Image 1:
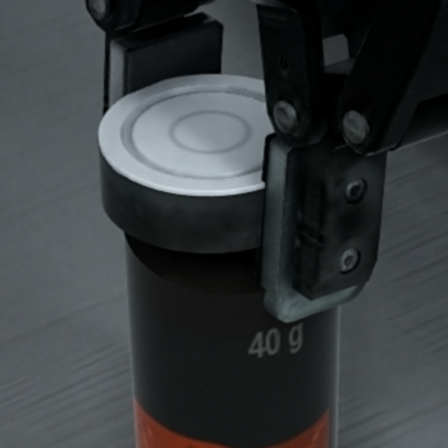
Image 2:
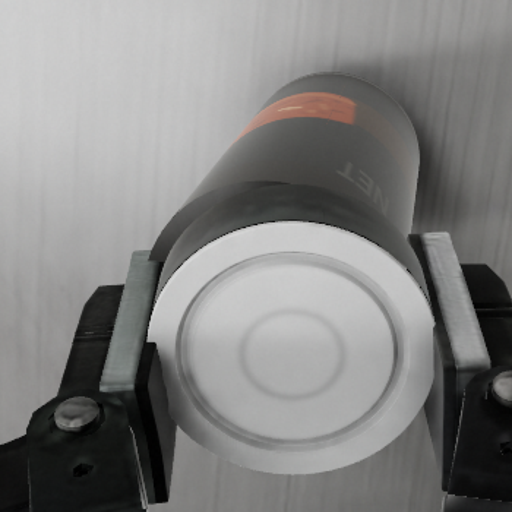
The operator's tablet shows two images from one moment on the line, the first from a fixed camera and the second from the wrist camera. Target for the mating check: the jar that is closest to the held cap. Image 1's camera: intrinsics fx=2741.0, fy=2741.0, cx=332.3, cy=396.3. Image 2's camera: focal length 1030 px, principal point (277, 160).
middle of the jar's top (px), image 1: (232, 215)
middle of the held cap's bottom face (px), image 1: (211, 191)
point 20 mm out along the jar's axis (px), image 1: (230, 133)
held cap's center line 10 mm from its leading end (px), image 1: (210, 144)
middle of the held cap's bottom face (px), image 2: (292, 308)
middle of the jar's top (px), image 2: (268, 306)
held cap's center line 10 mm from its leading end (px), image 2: (292, 344)
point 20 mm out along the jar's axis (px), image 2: (244, 366)
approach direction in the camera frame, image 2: [0.16, -0.27, 0.95]
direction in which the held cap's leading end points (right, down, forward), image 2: [0.01, -0.38, 0.93]
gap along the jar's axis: 4 mm
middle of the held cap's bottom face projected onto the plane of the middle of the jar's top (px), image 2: (295, 298)
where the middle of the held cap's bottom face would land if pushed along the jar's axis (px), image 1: (211, 206)
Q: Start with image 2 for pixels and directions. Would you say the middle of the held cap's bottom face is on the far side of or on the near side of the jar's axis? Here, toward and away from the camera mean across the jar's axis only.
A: near side
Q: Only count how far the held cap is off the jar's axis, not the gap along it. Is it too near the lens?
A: Yes
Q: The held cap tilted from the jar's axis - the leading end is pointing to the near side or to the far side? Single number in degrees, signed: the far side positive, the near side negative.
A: -3
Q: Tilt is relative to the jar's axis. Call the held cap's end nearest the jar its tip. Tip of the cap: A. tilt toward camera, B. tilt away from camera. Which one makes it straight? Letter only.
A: B
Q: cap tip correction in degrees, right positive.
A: 10
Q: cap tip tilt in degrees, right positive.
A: -10
